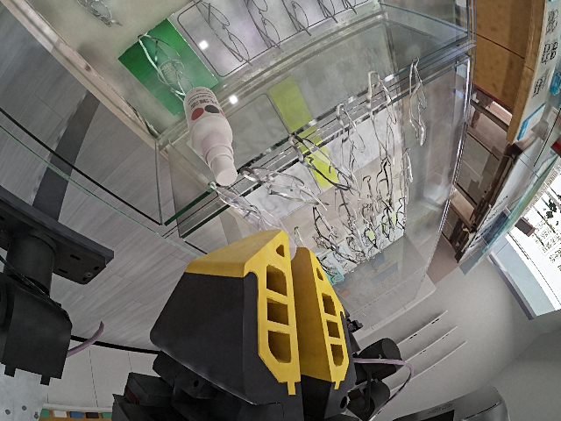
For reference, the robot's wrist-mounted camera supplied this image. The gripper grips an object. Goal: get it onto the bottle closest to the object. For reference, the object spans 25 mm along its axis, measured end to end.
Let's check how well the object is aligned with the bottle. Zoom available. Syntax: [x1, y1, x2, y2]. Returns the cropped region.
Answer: [200, 160, 310, 270]
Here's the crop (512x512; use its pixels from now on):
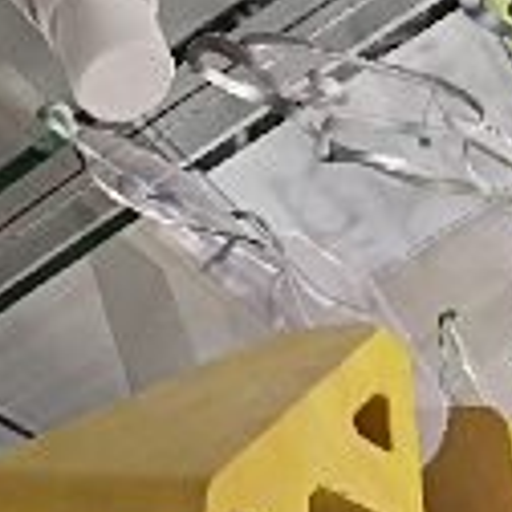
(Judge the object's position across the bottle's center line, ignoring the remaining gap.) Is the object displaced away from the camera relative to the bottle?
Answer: Yes
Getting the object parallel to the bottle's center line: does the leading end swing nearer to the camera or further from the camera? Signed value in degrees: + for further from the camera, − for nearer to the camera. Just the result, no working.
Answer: -12.4
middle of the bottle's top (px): [125, 84]
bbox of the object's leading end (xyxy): [225, 234, 363, 353]
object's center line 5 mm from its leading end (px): [310, 322]
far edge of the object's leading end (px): [316, 344]
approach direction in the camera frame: [-0.38, -0.70, 0.60]
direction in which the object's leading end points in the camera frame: [-0.37, -0.54, 0.75]
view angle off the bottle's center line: 41.4°
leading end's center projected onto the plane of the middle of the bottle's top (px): [218, 125]
